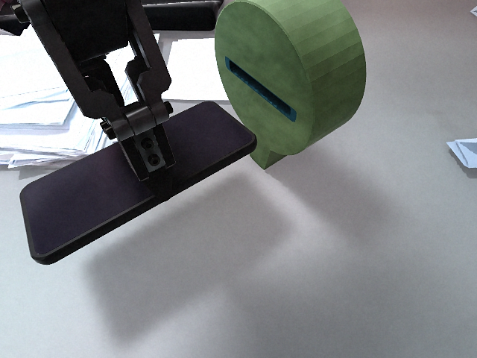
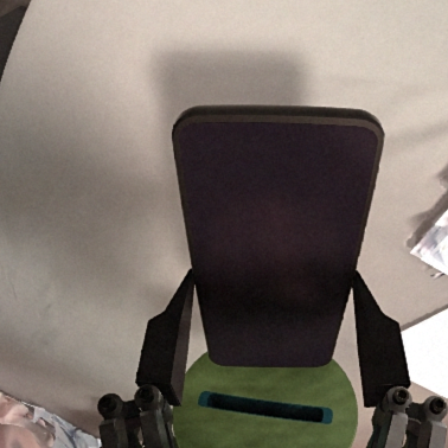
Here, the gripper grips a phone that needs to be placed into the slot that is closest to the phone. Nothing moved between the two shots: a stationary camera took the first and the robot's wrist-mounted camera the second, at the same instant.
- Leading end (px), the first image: (234, 120)
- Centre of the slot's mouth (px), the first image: (257, 87)
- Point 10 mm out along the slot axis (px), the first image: (246, 92)
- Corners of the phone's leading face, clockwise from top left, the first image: (213, 99), (258, 135), (259, 144), (215, 107)
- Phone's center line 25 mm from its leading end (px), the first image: (206, 134)
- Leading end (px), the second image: (270, 362)
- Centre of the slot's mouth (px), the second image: (264, 408)
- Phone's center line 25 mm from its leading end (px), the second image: (271, 339)
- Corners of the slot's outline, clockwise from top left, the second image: (209, 392), (323, 408), (322, 422), (205, 406)
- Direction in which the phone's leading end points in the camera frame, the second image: [-0.01, 0.71, 0.70]
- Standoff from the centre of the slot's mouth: 21.3 mm
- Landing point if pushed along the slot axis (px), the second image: (270, 379)
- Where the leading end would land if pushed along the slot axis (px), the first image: (256, 108)
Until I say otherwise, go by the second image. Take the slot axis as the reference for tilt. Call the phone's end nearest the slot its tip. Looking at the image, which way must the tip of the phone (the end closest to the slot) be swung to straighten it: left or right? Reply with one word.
right
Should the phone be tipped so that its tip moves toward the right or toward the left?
Its tip should move toward the right.
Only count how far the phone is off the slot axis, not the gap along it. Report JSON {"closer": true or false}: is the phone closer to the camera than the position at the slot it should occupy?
{"closer": false}
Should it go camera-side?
Yes.
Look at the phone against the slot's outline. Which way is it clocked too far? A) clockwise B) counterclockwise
B
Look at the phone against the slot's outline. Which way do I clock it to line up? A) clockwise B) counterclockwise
A
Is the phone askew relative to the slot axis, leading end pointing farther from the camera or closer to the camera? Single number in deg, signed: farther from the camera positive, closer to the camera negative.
1
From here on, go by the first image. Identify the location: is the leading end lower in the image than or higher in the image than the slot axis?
Lower
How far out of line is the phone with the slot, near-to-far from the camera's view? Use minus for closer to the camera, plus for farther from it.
+15.2 mm
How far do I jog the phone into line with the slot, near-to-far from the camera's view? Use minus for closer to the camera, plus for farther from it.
-15.2 mm
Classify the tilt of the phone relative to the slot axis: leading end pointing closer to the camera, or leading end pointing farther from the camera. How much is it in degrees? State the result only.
1° closer
